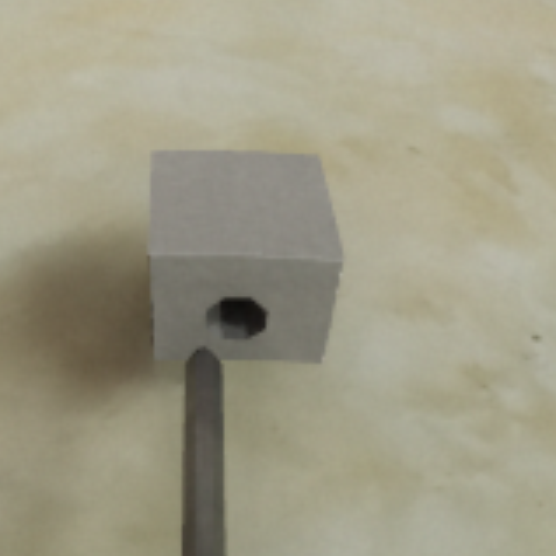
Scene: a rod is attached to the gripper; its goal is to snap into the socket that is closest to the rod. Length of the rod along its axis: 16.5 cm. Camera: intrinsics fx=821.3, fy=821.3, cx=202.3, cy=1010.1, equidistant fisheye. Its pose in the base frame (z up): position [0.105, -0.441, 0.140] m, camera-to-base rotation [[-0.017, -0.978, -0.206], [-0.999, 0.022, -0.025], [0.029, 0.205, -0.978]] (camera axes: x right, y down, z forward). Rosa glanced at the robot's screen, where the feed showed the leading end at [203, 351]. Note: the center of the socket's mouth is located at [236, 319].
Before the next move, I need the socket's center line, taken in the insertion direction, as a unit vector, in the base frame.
[0.97, 0.00, -0.24]
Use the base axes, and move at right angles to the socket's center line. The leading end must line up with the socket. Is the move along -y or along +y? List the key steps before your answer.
Move right ≈ 4.8 mm, along [0.02, -1.00, 0.08]
Move farther from the camera ≈ -1.3 mm, along [-0.24, -0.08, -0.97]
y: 4.8 × -1.0 + -1.3 × -0.08 = -4.7 mm
Final answer: -y
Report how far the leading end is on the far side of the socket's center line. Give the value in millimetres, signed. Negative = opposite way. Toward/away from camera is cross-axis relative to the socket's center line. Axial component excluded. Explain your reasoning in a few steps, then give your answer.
Leading end at [203, 351], socket at [236, 319]
Gap along the axis ≈ 5.7 mm
Pushed straight in, it lands at [202, 326]
Its miss has a component of 6.2 px farther from the camera
Scale that way ≈ 4.91 px/mm
Offset = 6.2 / 4.91 = 1.3 mm
Final answer: 1.3
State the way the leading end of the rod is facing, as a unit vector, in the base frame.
[0.97, -0.02, -0.25]
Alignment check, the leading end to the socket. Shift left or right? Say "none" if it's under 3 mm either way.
Right
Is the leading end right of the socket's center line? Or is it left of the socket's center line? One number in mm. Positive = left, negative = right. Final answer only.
4.8
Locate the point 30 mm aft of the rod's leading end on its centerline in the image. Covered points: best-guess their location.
[203, 509]
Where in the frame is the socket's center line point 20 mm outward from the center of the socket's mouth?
[243, 412]
